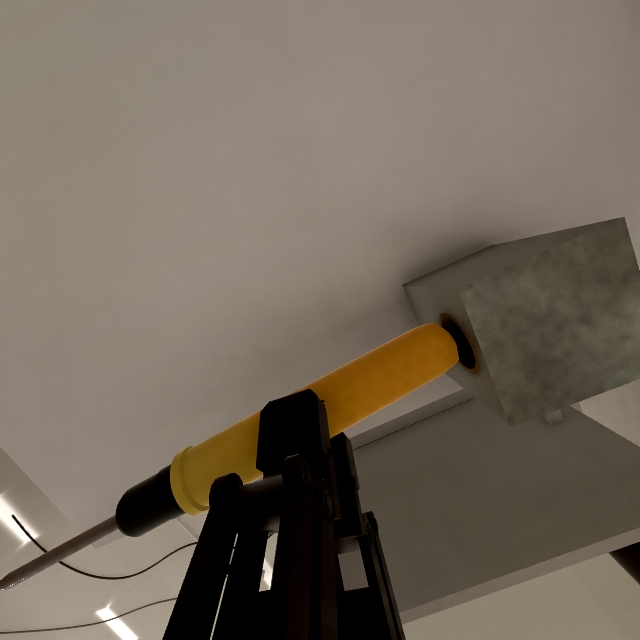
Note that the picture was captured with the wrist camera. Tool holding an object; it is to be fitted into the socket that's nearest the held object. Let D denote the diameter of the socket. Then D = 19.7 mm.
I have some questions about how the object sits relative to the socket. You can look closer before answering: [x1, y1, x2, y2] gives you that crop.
[290, 260, 510, 480]
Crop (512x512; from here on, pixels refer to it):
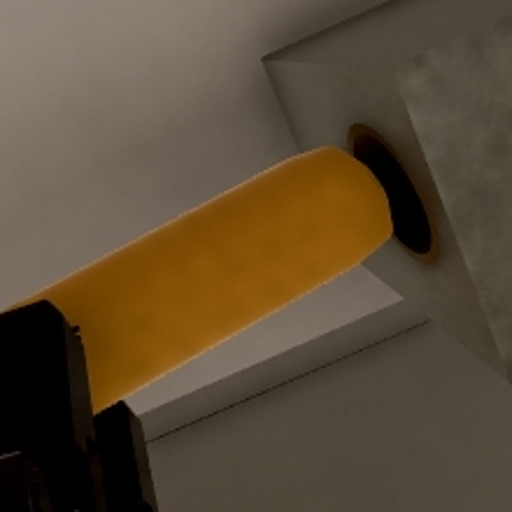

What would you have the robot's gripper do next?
Swing the object's tail end 6 deg toward the top of the picture and 6 deg away from the viewer, pivoting on its leading end. Shift the object 2.2 mm toward the bottom of the picture and 2.0 mm away from the viewer. Then slide it straight in.

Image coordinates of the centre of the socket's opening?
(389, 192)

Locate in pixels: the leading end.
(364, 186)

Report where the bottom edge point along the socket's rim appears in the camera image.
(423, 254)

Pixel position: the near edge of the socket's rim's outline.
(412, 184)

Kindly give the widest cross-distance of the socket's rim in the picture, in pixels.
137 px

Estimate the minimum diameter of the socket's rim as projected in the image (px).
44 px

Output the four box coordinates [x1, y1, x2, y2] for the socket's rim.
[353, 133, 431, 254]

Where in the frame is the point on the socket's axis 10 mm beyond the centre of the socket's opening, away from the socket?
(326, 218)

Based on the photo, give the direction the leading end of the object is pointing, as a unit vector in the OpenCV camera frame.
[0.88, -0.47, 0.04]

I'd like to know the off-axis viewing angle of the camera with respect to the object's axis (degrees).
67 deg

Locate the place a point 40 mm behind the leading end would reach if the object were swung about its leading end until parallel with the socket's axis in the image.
(119, 288)

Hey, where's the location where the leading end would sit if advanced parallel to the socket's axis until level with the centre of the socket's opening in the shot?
(385, 177)
